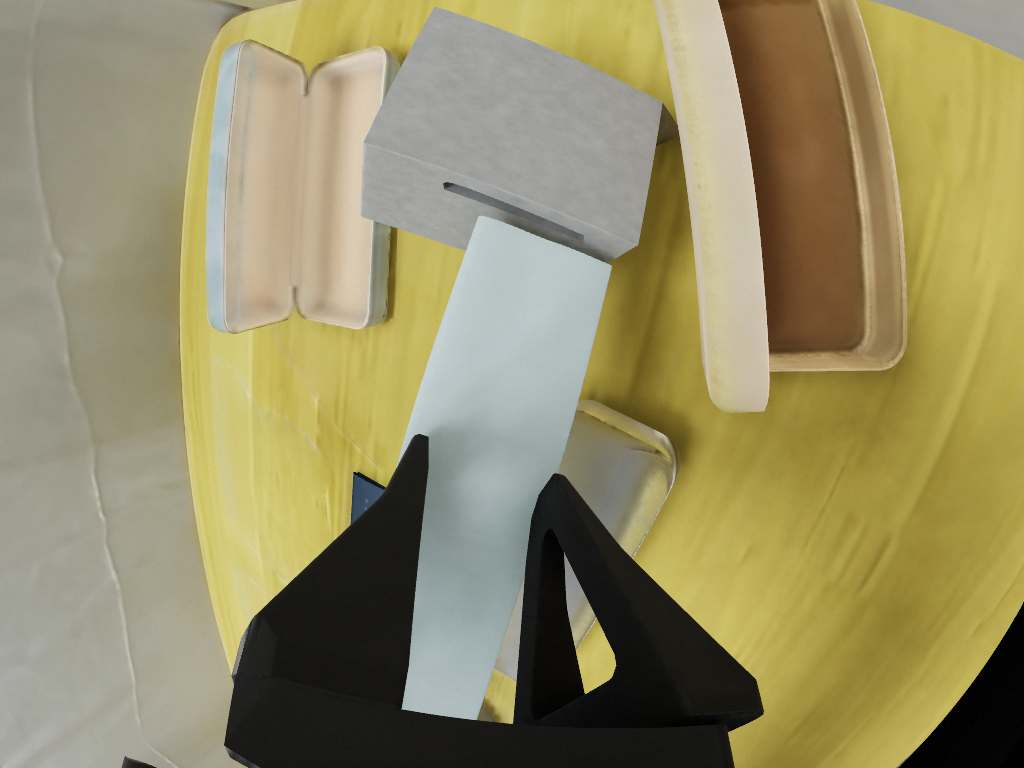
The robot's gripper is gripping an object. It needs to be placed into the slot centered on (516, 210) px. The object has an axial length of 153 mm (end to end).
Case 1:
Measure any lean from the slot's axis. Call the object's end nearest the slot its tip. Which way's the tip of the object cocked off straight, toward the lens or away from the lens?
Toward

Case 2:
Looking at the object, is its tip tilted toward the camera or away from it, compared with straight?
toward

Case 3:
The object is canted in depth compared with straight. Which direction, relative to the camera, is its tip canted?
Toward the camera

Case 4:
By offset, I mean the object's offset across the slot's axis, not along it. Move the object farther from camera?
No

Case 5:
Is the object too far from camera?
Yes

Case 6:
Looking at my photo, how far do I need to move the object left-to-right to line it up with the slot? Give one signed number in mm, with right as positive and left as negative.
-11.0 mm

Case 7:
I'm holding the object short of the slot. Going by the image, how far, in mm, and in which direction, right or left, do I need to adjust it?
11.0 mm, left
